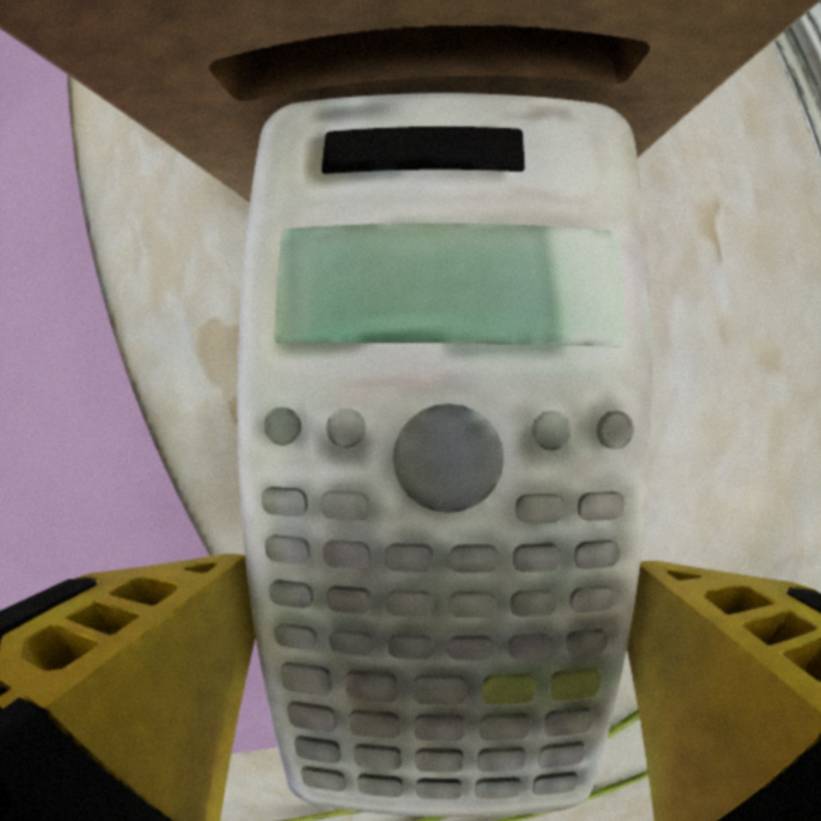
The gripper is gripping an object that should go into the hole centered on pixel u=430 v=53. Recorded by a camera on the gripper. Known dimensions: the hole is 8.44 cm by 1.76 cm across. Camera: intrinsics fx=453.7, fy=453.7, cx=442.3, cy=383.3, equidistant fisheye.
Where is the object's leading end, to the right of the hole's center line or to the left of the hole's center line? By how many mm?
2.5 mm right
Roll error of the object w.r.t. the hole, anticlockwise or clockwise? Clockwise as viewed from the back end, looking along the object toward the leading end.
anticlockwise
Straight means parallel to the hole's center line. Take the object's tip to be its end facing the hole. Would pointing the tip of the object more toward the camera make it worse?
No
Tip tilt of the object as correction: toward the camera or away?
As correction, the tip should be tilted 5° toward the camera.
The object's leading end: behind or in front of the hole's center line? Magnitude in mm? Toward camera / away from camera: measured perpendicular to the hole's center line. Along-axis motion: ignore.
14.4 mm behind
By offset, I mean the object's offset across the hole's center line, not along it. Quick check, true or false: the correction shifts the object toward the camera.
True
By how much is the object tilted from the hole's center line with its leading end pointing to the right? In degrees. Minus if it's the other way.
+4
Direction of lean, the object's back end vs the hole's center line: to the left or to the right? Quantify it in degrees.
4 deg left
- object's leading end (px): [446, 104]
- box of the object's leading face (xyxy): [277, 101, 617, 128]
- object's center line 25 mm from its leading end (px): [445, 206]
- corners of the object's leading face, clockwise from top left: [277, 101], [617, 102], [601, 128], [293, 127]
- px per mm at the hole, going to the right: 5.3
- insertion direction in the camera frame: [-0.05, -0.99, -0.09]
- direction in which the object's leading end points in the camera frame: [0.01, -1.00, 0.00]
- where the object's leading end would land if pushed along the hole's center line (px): [445, 89]
